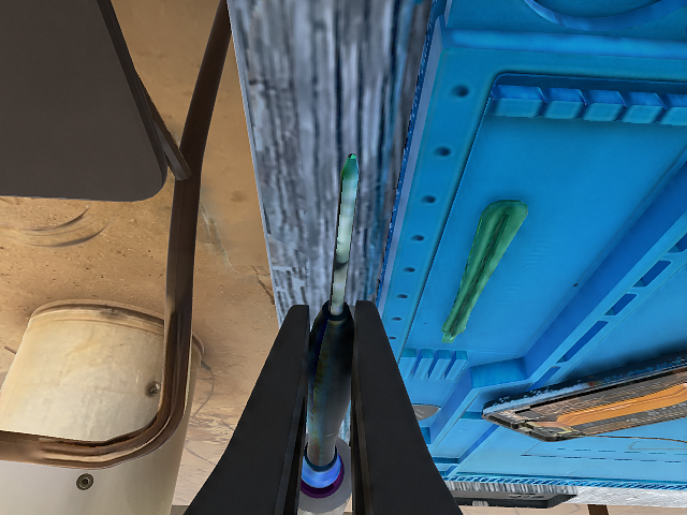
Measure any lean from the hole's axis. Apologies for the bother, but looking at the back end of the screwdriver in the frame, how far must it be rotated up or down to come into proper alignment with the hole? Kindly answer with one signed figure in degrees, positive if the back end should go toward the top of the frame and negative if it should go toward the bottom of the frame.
-6°

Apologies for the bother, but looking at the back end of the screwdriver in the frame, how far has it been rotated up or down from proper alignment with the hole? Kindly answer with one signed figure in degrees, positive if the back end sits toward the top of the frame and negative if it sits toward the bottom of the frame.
+6°
